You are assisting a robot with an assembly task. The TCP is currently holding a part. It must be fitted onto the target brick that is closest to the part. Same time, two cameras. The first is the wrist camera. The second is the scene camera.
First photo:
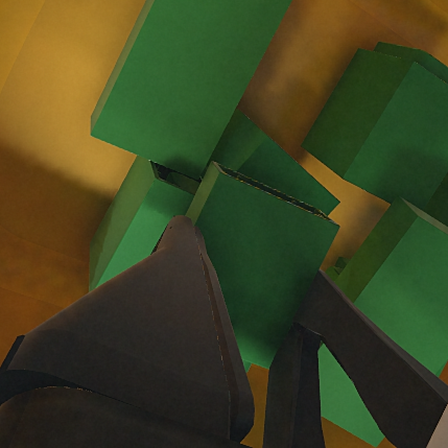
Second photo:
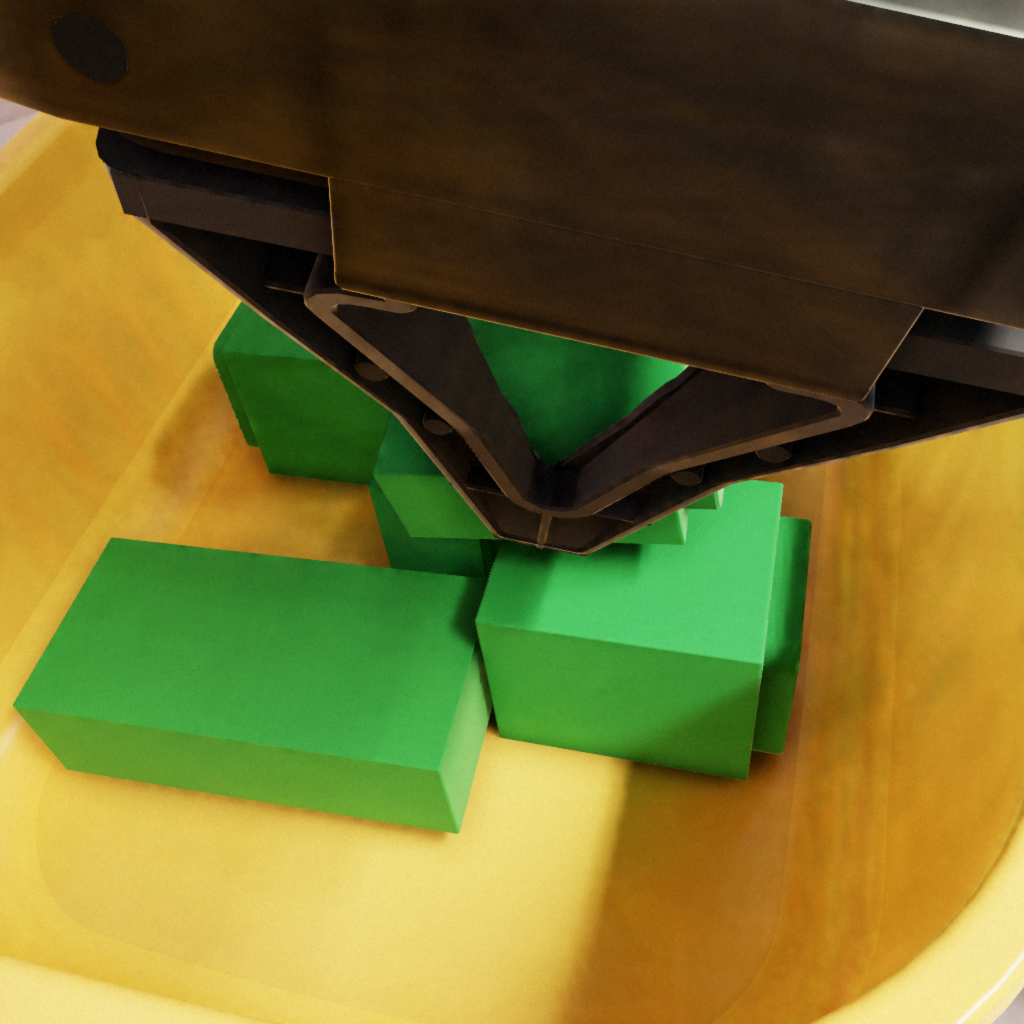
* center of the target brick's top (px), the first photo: [174, 260]
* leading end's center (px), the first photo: [234, 251]
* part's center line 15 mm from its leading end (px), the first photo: [245, 273]
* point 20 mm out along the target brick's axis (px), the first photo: [187, 303]
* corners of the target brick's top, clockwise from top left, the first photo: [155, 176], [258, 221], [192, 333], [87, 301]
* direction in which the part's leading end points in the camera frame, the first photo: [-0.18, -0.14, 0.97]
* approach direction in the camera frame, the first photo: [-0.27, -0.30, 0.91]
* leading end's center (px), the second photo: [560, 445]
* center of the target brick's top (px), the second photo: [634, 548]
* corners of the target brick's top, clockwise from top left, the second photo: [527, 453], [785, 481], [765, 665], [472, 622]
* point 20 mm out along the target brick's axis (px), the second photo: [632, 448]
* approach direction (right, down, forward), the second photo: [0.10, 0.66, 0.75]
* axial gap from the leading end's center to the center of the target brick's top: 9 mm
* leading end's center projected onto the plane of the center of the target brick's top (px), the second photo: [564, 489]
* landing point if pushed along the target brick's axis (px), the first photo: [225, 235]

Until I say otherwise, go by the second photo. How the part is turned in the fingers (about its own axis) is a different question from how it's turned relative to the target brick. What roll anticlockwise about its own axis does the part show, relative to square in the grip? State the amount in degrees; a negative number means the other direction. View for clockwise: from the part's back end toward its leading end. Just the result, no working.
1

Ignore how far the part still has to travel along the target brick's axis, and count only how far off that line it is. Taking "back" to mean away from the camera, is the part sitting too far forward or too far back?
too far back

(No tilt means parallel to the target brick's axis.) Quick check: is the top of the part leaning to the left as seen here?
Yes.

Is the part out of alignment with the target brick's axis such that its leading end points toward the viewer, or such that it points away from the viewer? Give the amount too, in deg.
away, 8°

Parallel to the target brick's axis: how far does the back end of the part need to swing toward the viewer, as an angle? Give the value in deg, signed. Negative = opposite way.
-8

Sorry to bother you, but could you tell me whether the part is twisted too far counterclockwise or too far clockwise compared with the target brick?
Counterclockwise

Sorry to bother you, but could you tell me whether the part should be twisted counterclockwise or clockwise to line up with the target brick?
Clockwise

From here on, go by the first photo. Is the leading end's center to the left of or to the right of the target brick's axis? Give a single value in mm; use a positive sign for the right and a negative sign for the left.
15

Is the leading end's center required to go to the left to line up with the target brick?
yes
